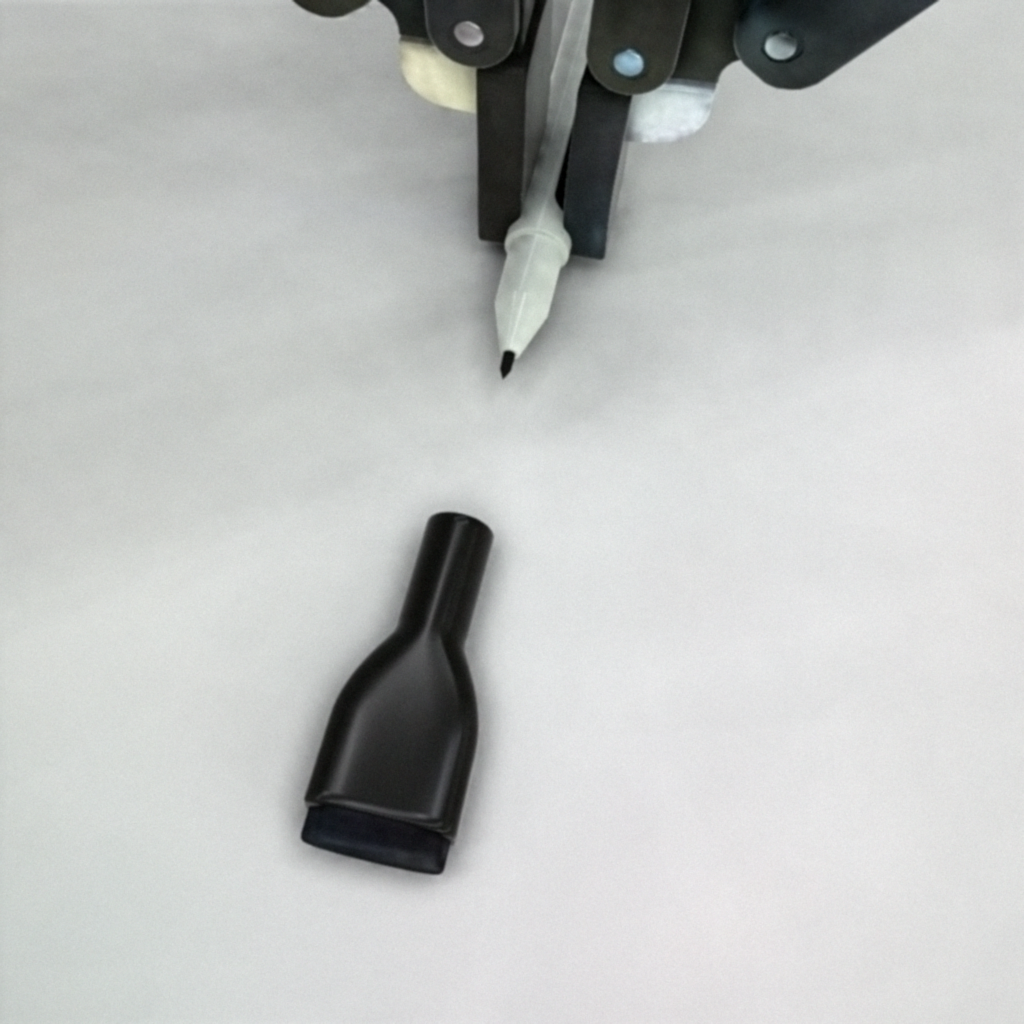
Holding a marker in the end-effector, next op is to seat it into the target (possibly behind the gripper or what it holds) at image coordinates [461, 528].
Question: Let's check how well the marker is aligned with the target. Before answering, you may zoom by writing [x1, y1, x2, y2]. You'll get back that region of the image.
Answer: [210, 140, 690, 620]
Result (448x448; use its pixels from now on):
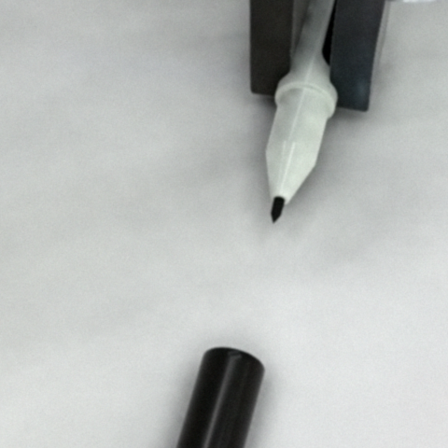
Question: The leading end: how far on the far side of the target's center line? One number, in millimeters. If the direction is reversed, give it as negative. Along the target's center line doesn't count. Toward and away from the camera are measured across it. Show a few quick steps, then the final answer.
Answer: Leading end at (273, 224), target at (234, 362)
Gap along the axis ≈ 25.2 mm
Pushed straight in, it lands at (236, 357)
Its miss has a component of 5.6 px closer to the camera
Scale that way ≈ 2.85 px/mm
Offset = 5.6 / 2.85 = 2.0 mm
Answer: -2.0
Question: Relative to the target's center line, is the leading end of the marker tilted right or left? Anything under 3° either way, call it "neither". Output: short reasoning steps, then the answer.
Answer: Leading end at (273, 224)
50 mm back along its center line: (330, 3)
If it were straight, that would be at (333, 6)
The difference has a component of 3.6 px left
At about 5.41 px/mm, that's 3.6 / 5.41 = 0.7 mm
Its rear end leans asin(0.7 / 50) = 1° that way, so its leading end points right
Answer: neither
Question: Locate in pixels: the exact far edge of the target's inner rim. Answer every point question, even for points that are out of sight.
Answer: (231, 373)
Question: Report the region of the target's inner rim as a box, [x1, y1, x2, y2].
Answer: [207, 348, 261, 375]
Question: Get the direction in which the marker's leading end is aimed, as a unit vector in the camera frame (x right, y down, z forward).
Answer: [-0.21, 0.87, -0.45]
